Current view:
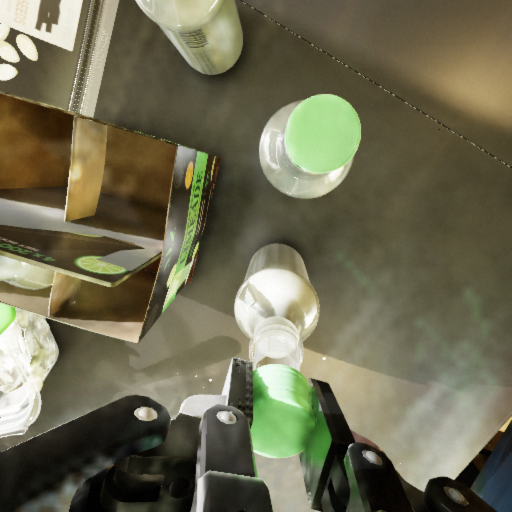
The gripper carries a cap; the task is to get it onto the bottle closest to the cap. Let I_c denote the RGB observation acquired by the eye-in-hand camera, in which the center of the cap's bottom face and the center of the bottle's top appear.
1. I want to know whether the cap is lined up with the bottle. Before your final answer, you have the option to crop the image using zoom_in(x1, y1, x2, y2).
zoom_in(170, 300, 320, 450)
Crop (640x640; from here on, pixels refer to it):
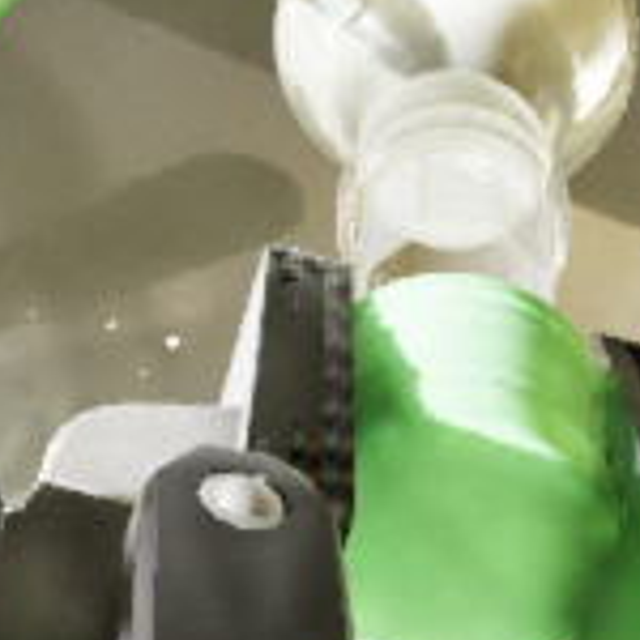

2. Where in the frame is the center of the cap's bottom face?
(453, 392)

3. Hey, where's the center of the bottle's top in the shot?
(452, 310)

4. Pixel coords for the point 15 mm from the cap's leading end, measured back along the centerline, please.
(453, 531)

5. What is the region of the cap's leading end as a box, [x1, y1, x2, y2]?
[309, 270, 599, 506]

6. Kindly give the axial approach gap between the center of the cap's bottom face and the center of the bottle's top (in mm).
13 mm

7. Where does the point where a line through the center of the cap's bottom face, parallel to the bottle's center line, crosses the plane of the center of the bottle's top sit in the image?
(453, 311)

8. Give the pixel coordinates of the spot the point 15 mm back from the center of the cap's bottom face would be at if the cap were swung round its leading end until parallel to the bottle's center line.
(452, 513)

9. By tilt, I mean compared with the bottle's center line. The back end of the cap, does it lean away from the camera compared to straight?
Yes

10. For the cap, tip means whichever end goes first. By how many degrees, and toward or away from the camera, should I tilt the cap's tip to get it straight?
6 degrees, away from the camera.

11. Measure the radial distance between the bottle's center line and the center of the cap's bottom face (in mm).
0 mm
